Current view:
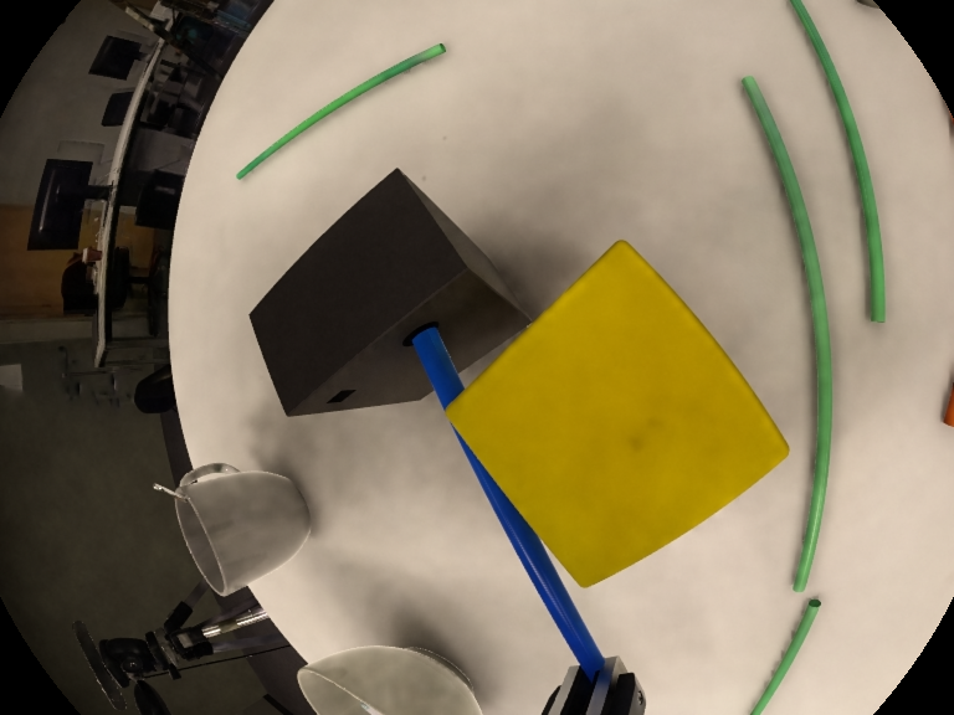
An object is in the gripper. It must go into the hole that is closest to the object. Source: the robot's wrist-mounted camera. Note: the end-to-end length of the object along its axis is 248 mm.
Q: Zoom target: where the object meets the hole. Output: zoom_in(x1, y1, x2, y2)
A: zoom_in(370, 280, 520, 430)
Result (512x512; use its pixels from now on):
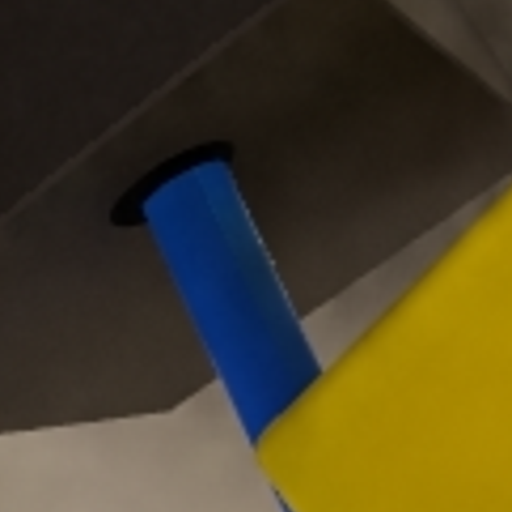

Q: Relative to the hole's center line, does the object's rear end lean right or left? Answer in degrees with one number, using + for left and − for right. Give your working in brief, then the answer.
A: Leading end at (183, 184)
20 mm back along its center line: (286, 398)
If it were straight, that would be at (302, 387)
The difference has a component of 19.8 px left
At about 12.23 px/mm, that's 19.8 / 12.23 = 1.6 mm
Its rear end leans asin(1.6 / 20) = 5° that way, so its leading end points right
Answer: 5
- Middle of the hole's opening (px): (172, 185)
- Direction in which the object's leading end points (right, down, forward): [-0.45, -0.88, 0.14]
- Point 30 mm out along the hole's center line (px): (353, 492)

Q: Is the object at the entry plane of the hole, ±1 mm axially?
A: Yes
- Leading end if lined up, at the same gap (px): (175, 190)
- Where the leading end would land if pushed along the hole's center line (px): (179, 178)
